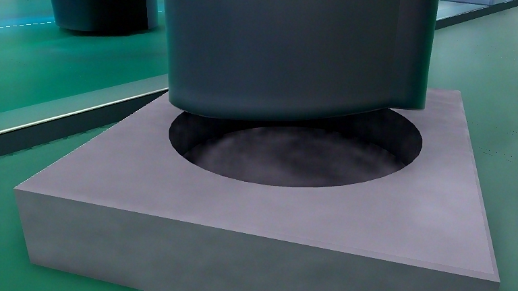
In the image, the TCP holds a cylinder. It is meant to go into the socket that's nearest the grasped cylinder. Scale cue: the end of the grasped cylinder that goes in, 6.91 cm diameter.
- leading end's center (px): [294, 104]
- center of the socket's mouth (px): [293, 126]
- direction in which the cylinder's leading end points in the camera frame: [-0.02, 0.97, 0.24]
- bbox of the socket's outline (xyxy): [168, 89, 422, 186]
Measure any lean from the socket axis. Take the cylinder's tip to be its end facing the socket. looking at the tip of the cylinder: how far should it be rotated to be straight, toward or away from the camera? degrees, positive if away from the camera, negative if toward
+11°
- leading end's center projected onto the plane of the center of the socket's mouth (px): [293, 126]
